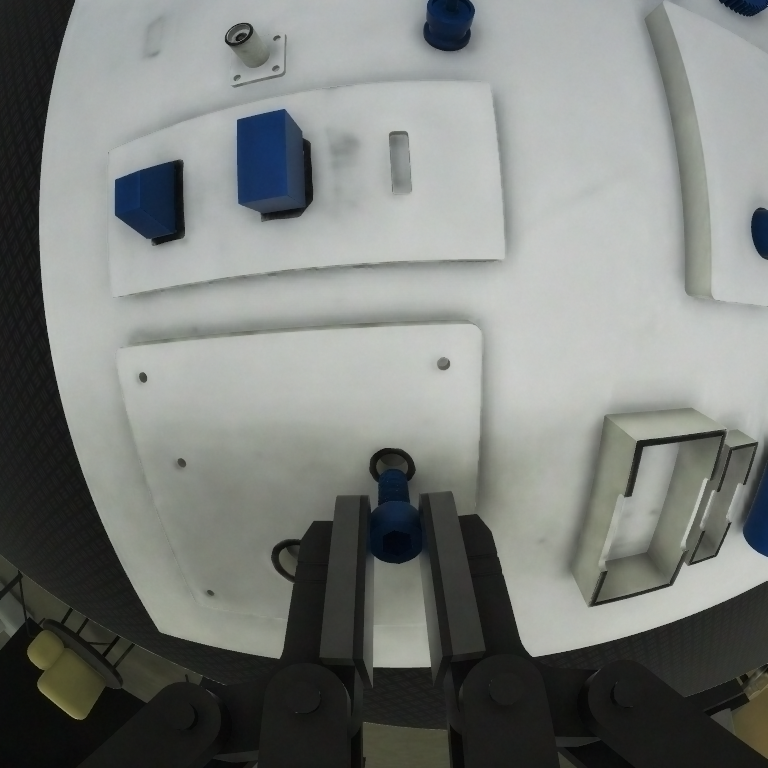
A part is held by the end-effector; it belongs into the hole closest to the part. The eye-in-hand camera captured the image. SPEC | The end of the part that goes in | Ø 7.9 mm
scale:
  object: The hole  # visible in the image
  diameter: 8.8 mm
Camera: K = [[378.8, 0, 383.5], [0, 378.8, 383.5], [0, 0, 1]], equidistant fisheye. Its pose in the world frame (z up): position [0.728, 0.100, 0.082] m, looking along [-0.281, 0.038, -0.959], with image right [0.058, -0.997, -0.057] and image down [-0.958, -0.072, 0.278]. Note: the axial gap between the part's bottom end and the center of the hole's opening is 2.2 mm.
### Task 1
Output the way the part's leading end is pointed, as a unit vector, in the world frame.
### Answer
[-0.02, 0.06, -1.00]
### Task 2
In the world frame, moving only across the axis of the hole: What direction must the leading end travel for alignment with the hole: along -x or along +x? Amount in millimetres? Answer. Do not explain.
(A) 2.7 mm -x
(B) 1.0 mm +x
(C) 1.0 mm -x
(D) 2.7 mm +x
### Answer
D
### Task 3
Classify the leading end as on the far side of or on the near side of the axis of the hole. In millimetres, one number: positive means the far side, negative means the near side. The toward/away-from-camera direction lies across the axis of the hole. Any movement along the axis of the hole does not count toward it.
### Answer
2.7
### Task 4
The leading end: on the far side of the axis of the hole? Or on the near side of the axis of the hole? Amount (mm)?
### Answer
2.7 mm to the far side
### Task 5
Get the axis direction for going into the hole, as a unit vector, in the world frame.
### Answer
[0.00, 0.00, -1.00]
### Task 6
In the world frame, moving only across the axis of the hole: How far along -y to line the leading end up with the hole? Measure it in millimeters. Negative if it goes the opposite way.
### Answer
-0.4
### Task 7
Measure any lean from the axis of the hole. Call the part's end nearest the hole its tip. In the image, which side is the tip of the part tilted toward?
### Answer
Left
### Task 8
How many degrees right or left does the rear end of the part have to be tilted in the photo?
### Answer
4° left.
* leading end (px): (392, 480)
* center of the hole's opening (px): (392, 467)
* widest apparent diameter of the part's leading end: 29 px
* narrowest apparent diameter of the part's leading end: 25 px
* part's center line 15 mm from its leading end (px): (394, 510)
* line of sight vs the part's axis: 30°
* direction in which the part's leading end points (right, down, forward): [-0.01, -0.26, 0.97]
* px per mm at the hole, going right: 3.6
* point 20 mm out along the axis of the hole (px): (388, 508)
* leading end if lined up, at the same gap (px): (391, 471)
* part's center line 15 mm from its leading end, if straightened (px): (390, 511)
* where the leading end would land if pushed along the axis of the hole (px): (393, 476)
